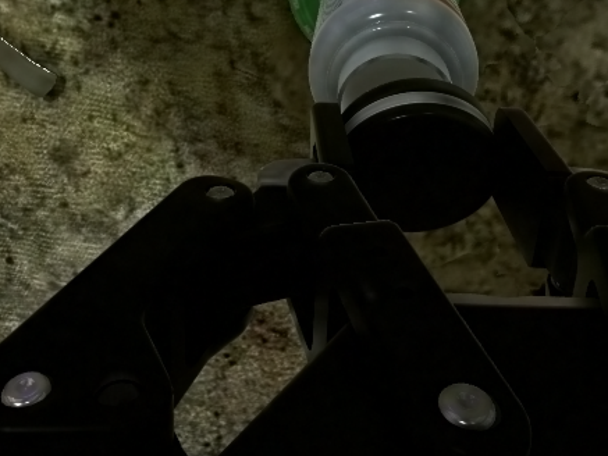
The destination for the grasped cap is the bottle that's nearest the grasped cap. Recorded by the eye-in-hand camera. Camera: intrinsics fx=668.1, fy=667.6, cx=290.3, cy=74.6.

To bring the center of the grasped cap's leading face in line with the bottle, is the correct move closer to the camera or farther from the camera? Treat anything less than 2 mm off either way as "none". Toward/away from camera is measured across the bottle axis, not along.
closer
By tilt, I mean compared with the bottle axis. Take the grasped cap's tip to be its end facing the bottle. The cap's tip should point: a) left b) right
b
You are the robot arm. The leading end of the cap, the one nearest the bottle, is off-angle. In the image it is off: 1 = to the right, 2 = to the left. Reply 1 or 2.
2
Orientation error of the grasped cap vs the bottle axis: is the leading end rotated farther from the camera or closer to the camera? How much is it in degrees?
14° closer
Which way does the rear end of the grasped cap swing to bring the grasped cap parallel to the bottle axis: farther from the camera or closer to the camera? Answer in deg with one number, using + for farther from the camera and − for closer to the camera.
-14
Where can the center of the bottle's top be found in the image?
[396, 109]
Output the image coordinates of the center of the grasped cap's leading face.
[410, 139]
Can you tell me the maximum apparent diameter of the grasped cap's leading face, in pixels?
158
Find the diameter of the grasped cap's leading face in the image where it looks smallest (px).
116
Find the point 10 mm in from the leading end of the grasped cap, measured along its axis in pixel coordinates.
[415, 166]
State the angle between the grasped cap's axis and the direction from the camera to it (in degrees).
42
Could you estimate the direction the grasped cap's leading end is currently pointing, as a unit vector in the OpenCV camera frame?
[0.02, -0.59, 0.81]
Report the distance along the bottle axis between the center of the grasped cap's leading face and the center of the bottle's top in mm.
8.3 mm
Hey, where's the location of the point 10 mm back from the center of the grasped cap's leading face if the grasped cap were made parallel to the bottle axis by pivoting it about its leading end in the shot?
[413, 159]
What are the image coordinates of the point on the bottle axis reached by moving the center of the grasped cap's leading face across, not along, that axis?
[397, 123]
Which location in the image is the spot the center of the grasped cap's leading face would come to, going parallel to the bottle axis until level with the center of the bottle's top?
[408, 124]
